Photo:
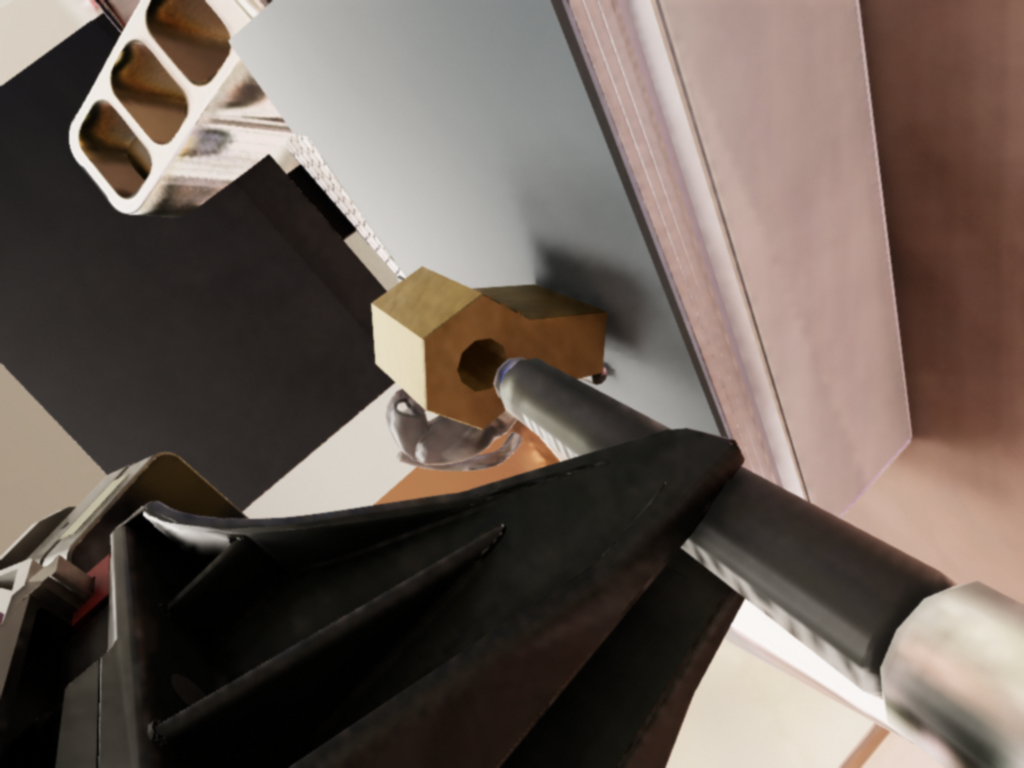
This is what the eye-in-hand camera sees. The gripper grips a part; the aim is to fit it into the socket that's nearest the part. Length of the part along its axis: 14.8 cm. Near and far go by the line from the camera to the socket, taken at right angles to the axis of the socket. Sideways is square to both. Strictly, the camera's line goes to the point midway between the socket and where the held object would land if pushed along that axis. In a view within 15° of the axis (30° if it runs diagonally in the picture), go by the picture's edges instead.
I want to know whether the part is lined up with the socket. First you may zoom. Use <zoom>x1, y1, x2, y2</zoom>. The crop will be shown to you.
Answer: <zoom>380, 270, 660, 550</zoom>
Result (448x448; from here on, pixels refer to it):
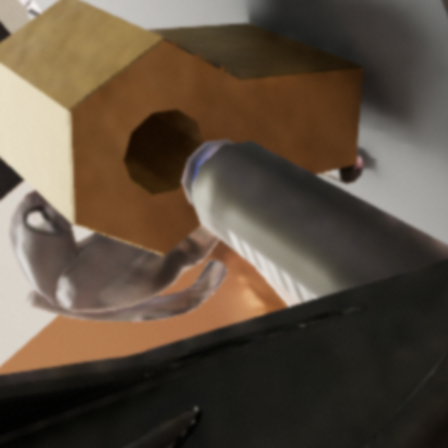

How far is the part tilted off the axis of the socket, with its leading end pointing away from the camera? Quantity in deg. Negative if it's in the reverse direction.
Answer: +9

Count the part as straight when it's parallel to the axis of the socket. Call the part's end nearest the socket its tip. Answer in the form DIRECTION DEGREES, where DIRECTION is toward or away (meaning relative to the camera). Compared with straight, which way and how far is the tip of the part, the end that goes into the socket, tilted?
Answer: away 9

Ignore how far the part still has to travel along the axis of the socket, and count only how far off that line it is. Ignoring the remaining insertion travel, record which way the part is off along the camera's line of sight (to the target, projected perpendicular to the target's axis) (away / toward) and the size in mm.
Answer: Toward, 6 mm

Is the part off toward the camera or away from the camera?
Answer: toward the camera

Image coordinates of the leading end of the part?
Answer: (214, 174)

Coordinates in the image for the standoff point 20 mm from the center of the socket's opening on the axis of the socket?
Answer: (220, 188)

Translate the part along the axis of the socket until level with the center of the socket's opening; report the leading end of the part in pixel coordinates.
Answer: (147, 131)
